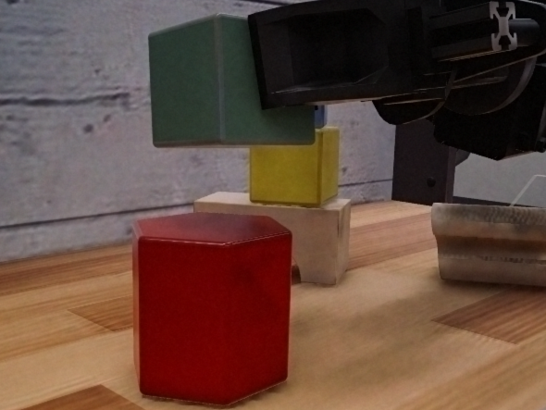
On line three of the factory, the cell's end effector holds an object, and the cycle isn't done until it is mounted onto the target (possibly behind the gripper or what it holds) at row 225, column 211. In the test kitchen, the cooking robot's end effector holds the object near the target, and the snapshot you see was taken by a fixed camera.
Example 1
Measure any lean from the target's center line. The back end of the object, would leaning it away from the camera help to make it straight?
No
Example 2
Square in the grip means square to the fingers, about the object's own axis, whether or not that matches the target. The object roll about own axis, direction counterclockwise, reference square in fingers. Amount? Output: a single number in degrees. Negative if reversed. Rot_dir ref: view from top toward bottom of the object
-0.3
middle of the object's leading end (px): (233,147)
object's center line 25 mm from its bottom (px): (231,42)
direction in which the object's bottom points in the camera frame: [0.01, 0.99, 0.13]
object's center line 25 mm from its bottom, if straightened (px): (233,41)
